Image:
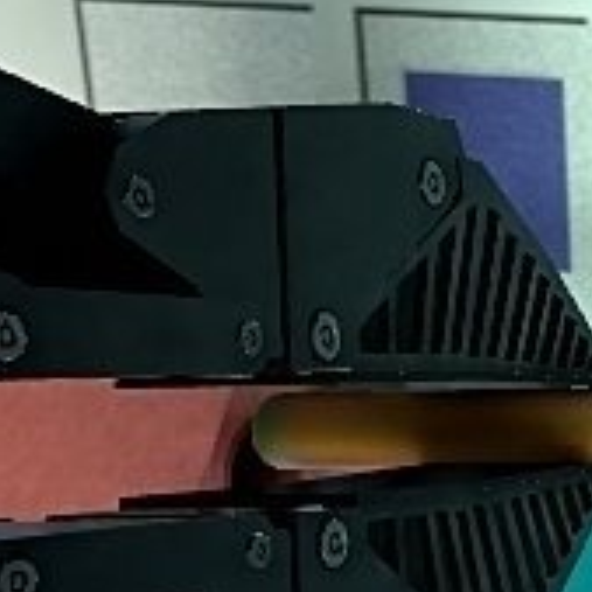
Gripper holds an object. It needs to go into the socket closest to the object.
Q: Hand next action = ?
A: Swing the object's tail end 3.2° down in the image and 7.9° away from the camera, pivoting on its leading end. Shift the object 7.0 mm down in the image and 3.6 mm away from the camera. Then push it straight in.
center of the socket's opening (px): [264, 478]
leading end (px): [273, 431]
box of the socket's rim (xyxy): [230, 423, 296, 533]
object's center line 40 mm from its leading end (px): [521, 426]
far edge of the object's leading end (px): [299, 432]
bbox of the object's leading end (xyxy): [246, 393, 299, 467]
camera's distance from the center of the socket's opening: 24.7 cm
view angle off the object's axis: 51.0°
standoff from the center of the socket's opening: 3.1 mm
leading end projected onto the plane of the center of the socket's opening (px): [253, 430]
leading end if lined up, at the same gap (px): [284, 479]
